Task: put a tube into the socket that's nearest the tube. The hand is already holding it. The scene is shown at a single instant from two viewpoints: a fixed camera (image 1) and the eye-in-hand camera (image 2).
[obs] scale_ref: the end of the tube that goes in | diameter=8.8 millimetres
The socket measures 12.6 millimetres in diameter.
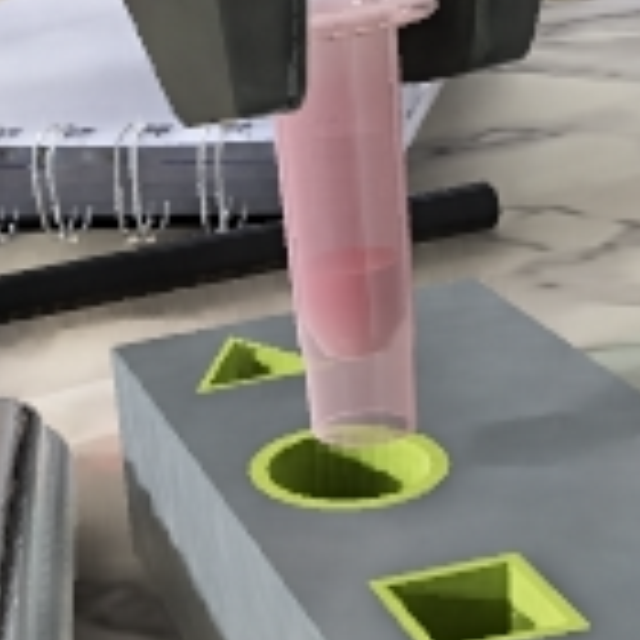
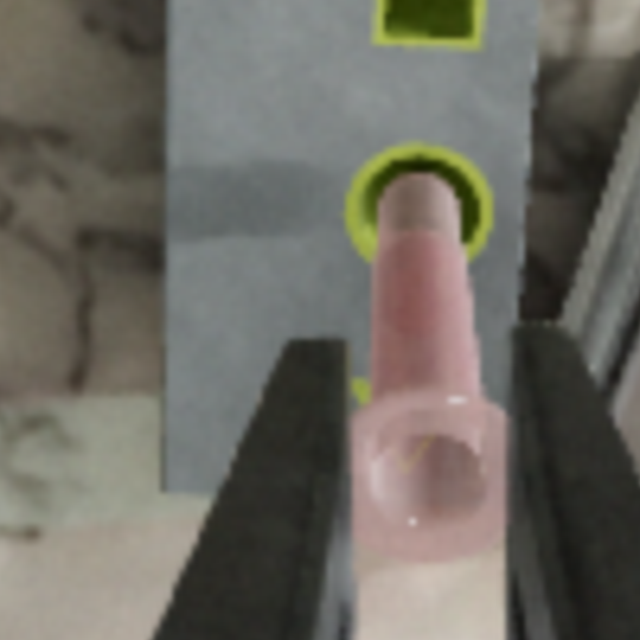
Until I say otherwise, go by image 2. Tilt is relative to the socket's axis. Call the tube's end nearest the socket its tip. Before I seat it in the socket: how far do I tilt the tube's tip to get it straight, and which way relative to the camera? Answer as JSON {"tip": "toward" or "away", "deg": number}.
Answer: {"tip": "away", "deg": 4.0}

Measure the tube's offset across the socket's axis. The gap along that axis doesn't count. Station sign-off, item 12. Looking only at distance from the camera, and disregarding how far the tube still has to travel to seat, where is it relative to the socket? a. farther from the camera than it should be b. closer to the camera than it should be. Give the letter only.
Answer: b

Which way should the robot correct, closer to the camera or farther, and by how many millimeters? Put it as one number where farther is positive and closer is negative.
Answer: +3 mm
